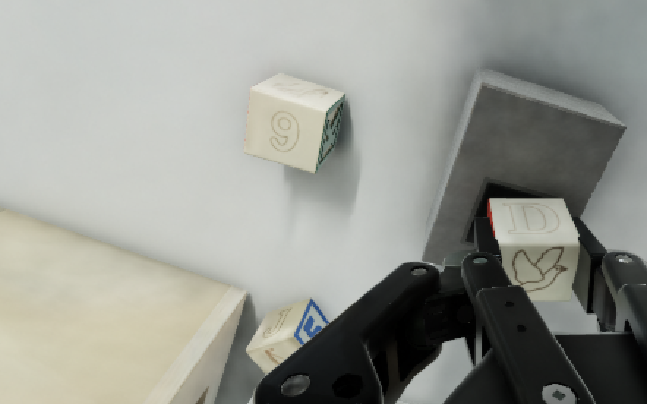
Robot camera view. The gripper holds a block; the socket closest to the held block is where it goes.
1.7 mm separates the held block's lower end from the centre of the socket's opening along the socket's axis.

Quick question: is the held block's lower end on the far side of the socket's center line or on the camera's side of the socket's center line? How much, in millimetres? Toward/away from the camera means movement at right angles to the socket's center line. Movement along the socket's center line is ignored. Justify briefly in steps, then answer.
Leading end at (522, 225), socket at (510, 221)
Gap along the axis ≈ 1.7 mm
Pushed straight in, it lands at (521, 223)
Its miss has a component of 4.0 px away from the camera
Scale that way ≈ 1.97 px/mm
Offset = 4.0 / 1.97 = 2.0 mm
Final answer: Far side, 2.0 mm

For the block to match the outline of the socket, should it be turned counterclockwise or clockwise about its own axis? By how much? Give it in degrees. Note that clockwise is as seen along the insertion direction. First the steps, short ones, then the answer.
Across its leading end, its midline runs from (486, 225) to (558, 225)
Matched to the socket, that would run from (488, 217) to (555, 233)
So it's rolled about 17° counterclockwise
Final answer: Clockwise, 17°

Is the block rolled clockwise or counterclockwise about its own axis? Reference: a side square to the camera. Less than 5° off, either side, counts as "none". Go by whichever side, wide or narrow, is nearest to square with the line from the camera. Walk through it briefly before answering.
Across its leading end, its midline runs from (486, 225) to (558, 225)
Square to the camera, that would run from (487, 233) to (558, 217)
So it's rolled about 16° clockwise
Final answer: Clockwise

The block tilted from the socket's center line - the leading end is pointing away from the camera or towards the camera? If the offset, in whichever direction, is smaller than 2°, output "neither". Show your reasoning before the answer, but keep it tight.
If it were straight, the block would be seen about 33° from end-on
It's seen about 38° from end-on
Its rear end leans 38 - 33 = 5° away from the camera, so its leading end points towards the camera
Final answer: Towards

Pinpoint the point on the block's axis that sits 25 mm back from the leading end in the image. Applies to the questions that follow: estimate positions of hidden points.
(532, 265)

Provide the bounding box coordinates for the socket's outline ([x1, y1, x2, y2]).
[465, 181, 558, 258]
